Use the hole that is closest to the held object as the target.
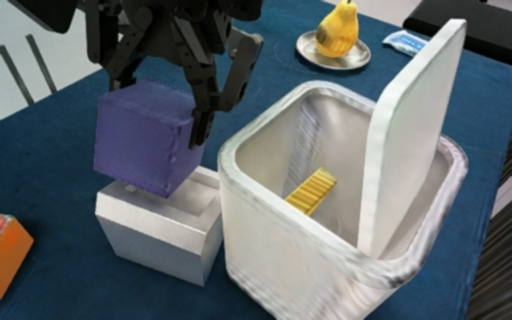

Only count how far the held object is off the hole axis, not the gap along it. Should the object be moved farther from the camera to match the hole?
No
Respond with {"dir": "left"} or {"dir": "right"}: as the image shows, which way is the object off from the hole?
{"dir": "left"}
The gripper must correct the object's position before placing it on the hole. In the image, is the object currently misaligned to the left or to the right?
To the left
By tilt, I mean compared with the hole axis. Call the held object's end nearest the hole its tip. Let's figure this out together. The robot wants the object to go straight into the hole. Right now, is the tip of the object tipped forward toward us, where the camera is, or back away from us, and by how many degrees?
Back away from us, 4.1 degrees.
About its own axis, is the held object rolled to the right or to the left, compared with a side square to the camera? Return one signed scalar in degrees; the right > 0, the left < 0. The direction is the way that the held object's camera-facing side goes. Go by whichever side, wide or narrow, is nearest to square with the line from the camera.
-25.2
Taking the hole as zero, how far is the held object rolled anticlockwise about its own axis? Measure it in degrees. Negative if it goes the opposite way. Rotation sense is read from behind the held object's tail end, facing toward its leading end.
-0.7
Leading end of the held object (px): (151, 167)
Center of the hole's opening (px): (179, 185)
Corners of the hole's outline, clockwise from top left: (123, 188), (163, 159), (224, 181), (199, 217)
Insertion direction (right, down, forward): [-0.28, 0.87, 0.40]
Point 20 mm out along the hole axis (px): (183, 167)
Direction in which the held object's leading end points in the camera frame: [-0.28, 0.84, 0.46]
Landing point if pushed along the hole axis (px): (149, 177)
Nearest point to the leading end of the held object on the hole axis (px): (181, 175)
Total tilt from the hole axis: 4.1°
